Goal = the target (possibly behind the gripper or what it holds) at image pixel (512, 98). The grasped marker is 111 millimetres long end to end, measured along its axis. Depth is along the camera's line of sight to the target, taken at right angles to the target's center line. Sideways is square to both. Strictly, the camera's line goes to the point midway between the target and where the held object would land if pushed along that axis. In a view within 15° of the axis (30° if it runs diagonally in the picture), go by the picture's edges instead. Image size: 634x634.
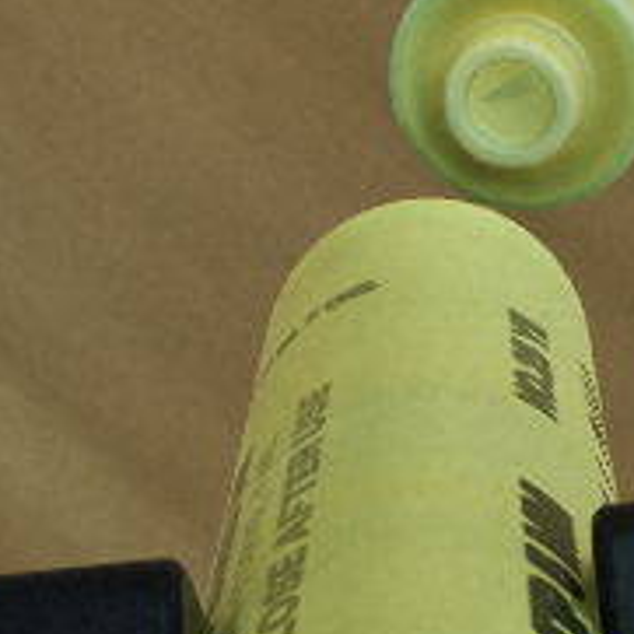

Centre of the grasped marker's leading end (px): (427,354)
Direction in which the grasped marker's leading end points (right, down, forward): [-0.05, 0.00, 1.00]
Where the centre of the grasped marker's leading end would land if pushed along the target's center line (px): (513,189)
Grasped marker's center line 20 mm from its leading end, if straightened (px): (345,511)
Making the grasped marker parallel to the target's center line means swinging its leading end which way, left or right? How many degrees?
6 deg right
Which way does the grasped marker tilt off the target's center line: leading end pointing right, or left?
Left
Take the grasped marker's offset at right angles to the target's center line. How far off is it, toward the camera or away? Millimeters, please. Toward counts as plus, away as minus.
-5.6 mm
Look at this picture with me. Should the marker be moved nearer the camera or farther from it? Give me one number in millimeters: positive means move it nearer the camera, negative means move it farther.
+5.6 mm
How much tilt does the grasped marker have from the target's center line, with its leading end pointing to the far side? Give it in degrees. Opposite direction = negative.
13
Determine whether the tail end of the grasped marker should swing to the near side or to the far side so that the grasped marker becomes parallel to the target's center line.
Far side
